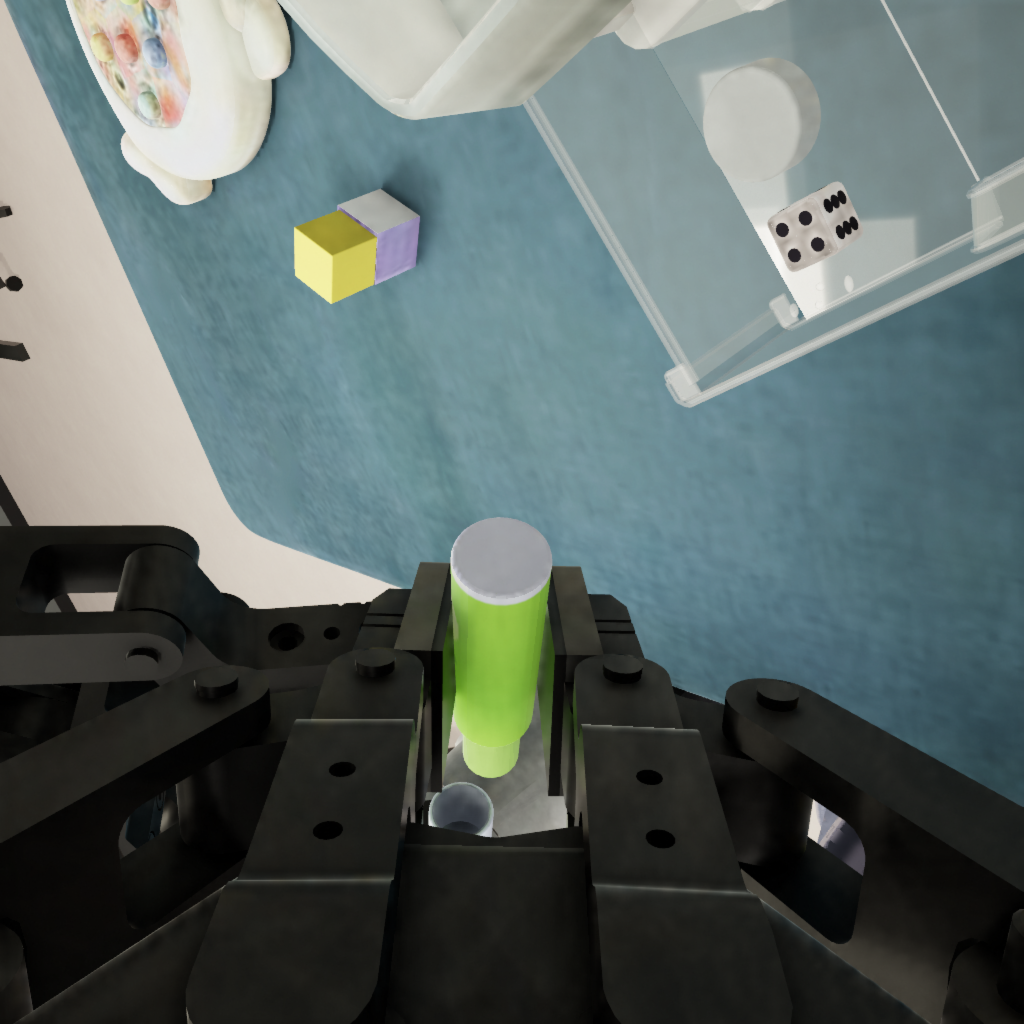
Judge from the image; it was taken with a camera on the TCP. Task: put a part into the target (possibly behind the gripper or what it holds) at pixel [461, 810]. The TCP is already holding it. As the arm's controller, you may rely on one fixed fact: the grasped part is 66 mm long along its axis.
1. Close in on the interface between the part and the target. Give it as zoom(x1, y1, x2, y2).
zoom(360, 570, 680, 890)
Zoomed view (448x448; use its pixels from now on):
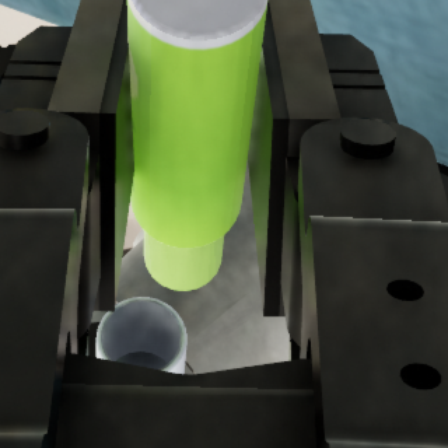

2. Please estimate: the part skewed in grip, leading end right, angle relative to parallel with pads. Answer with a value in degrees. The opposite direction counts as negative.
-1

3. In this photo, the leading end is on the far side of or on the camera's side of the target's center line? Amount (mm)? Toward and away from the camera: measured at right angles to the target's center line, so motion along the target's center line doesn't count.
3.6 mm to the camera's side

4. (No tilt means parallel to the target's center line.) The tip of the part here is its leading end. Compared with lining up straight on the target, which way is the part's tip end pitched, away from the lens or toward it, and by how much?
Away from the lens, 7°

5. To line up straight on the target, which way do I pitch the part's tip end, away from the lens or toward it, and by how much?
Toward the lens, 7°

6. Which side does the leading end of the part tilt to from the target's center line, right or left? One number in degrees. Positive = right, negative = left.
+1

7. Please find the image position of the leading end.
[183, 253]

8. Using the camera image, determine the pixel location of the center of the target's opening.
[141, 336]

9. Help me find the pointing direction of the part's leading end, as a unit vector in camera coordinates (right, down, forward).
[-0.04, 0.63, 0.78]

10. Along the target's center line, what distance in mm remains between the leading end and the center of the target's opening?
31.6 mm

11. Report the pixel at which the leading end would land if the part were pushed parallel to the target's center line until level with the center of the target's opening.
[175, 359]

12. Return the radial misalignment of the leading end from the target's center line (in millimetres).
6.6
